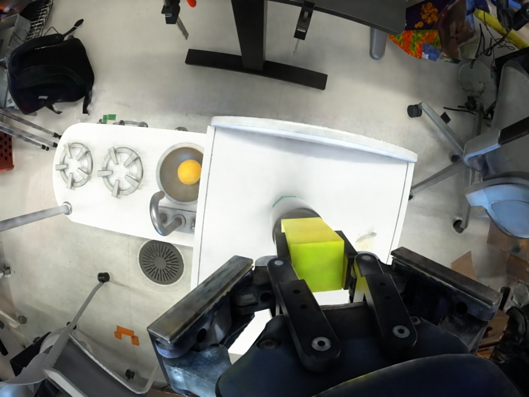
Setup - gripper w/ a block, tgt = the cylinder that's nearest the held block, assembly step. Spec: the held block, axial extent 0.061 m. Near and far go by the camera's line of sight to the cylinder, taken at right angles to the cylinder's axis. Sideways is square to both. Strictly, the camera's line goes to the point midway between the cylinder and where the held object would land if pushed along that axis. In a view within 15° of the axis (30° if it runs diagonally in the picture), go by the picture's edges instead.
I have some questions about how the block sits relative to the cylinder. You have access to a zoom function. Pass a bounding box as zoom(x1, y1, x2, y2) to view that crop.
zoom(230, 200, 340, 310)
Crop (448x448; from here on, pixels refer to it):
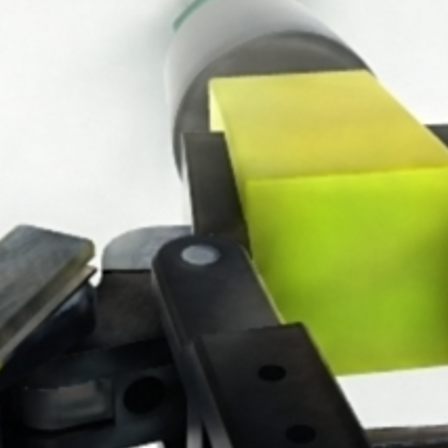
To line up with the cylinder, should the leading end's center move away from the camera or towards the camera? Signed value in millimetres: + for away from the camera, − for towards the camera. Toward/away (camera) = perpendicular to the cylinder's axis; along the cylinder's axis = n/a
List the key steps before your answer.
Leading end at [290, 152], cylinder at [285, 143]
Gap along the axis ≈ 12.3 mm
Pushed straight on, it lands at [281, 134]
Its miss has a component of 9.6 px towards the camera
Scale that way ≈ 4.88 px/mm
Offset = 9.6 / 4.88 = 2.0 mm
So: 2.0
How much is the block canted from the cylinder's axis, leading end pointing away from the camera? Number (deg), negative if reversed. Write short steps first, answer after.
Leading end at [290, 152]
50 mm back along its center line: [342, 250]
If it were straight, that would be at [340, 252]
The difference has a component of 1.5 px towards the camera
At about 6.41 px/mm, that's 1.5 / 6.41 = 0.2 mm
Its rear end leans asin(0.2 / 50) = 0° that way
So: 0
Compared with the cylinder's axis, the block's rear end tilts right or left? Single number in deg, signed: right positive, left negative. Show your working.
Leading end at [290, 152]
50 mm back along its center line: [342, 250]
If it were straight, that would be at [340, 252]
The difference has a component of 2.4 px right
At about 7.13 px/mm, that's 2.4 / 7.13 = 0.3 mm
Its rear end leans asin(0.3 / 50) = 0° that way
So: 0
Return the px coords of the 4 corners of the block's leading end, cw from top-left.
[208, 77], [369, 68], [368, 222], [213, 232]
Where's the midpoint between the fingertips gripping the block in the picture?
[318, 185]
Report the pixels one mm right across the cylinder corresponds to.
5.1
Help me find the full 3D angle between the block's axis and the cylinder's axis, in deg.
0
